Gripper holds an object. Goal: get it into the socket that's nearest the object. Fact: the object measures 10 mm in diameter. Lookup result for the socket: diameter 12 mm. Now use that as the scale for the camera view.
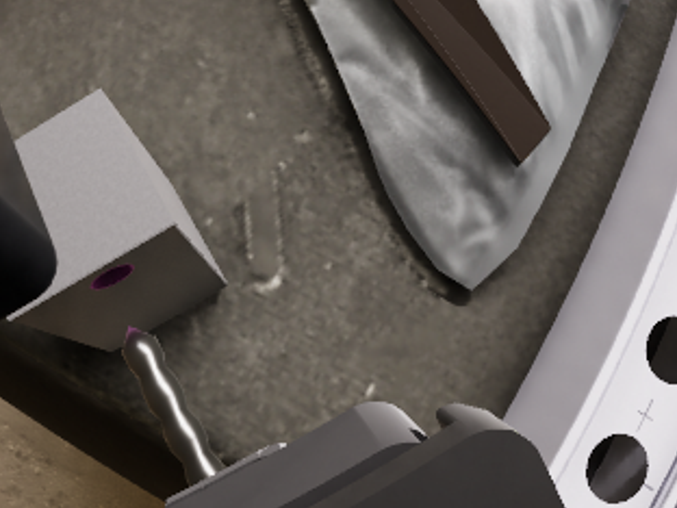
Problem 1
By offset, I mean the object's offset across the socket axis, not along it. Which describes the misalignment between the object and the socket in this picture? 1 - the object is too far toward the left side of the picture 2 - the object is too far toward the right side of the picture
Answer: 1
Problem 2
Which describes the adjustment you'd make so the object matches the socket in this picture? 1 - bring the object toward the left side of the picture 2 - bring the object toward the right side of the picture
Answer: 2
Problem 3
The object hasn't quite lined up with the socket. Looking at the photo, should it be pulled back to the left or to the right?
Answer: It should be pulled back to the right.
